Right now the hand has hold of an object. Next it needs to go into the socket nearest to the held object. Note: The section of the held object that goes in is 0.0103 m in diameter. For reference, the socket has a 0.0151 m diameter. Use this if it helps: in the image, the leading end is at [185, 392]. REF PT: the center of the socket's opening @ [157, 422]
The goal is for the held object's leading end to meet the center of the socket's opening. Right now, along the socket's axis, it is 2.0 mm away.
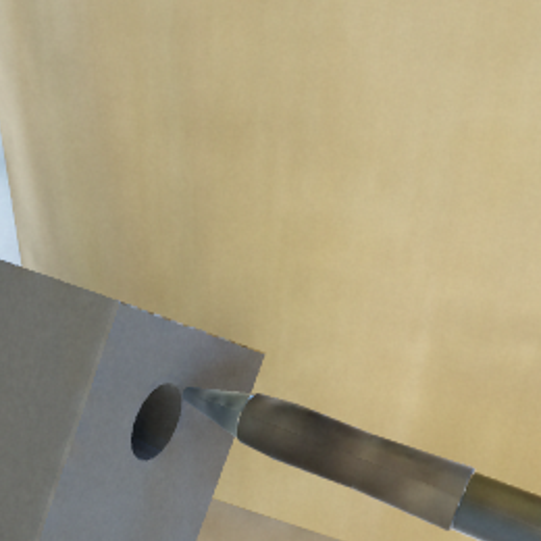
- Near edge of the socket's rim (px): [136, 414]
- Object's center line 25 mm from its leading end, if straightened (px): [308, 442]
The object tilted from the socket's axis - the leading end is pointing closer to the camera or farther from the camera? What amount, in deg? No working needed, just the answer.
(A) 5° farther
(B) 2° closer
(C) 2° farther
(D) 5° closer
D
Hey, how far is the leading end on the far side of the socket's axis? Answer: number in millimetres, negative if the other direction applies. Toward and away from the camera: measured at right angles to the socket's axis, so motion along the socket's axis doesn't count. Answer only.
1.6
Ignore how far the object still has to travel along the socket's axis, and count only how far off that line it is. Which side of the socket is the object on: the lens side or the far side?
the far side
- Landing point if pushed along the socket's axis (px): [176, 389]
